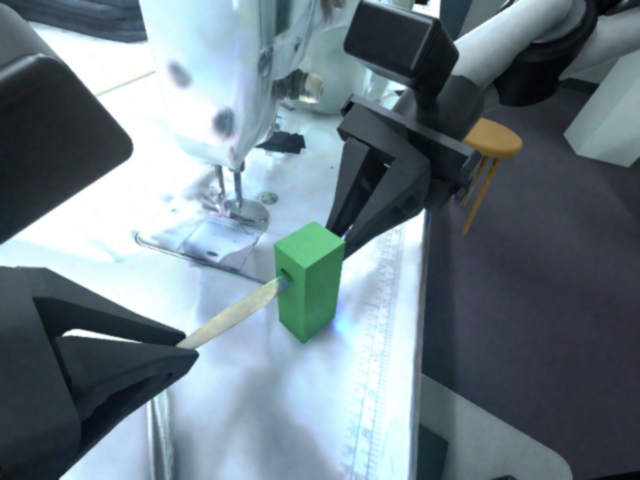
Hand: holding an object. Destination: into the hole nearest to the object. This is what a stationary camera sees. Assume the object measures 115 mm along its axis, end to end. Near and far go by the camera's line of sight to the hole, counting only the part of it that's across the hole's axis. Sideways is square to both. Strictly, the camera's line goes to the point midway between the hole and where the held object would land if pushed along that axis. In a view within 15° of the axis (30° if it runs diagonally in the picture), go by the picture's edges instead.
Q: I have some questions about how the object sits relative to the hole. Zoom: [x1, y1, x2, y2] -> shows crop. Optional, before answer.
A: [230, 240, 330, 340]
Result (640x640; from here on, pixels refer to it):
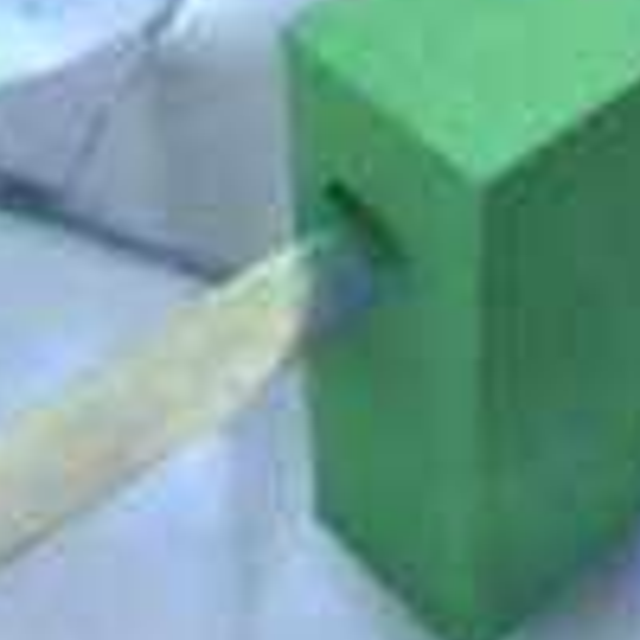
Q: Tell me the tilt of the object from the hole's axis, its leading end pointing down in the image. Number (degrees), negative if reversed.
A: 0
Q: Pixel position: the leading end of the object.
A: (350, 262)
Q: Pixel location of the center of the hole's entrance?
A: (368, 226)
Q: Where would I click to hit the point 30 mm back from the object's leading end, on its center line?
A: (103, 427)
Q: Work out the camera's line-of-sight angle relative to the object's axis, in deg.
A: 66 degrees
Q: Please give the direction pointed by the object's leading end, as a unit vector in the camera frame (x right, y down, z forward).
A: [0.71, -0.44, 0.55]
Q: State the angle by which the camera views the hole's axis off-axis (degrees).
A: 65 degrees
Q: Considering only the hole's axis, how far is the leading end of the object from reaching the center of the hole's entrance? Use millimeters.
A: 2.7 mm
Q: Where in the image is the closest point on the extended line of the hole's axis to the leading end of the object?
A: (348, 239)
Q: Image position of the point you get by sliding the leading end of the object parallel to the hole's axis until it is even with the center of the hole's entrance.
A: (370, 249)
